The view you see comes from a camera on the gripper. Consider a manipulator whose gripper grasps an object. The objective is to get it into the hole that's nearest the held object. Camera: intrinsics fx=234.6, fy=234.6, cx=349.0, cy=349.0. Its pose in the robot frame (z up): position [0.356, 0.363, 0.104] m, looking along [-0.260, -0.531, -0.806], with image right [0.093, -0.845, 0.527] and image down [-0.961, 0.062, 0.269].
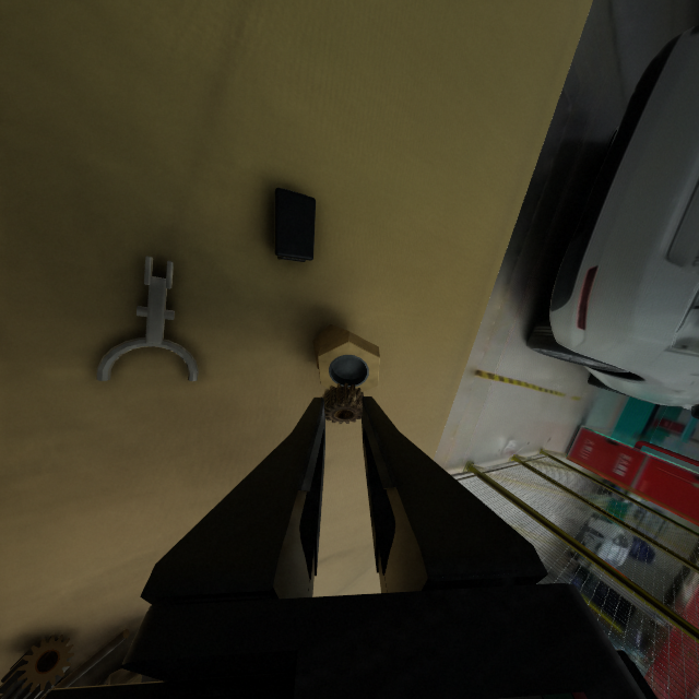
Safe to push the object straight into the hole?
Not yet. Swing the object's tail end 6° to the left and 14° nearer to the camera, pivoting on its leading end. Move the object 1.8 mm to the right. Then guide it straight in.
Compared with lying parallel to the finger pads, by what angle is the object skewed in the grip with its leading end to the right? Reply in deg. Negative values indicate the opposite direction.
0
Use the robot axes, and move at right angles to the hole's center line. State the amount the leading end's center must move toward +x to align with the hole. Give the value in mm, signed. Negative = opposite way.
-0.3
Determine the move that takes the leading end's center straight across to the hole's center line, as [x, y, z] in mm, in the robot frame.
[-0.3, -1.6, 0.9]
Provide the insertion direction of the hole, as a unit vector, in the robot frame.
[0.27, -0.53, -0.80]
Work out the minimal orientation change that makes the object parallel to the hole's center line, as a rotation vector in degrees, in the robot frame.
[-6, 11, -9]
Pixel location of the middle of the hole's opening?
(348, 371)
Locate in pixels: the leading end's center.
(343, 395)
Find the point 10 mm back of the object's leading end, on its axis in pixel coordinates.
(343, 412)
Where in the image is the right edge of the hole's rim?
(367, 373)
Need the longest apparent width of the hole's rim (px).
37
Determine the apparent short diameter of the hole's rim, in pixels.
30
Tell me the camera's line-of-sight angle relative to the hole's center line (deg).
36
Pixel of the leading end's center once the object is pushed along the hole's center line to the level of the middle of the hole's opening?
(345, 371)
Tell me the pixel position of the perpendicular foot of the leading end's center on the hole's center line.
(346, 396)
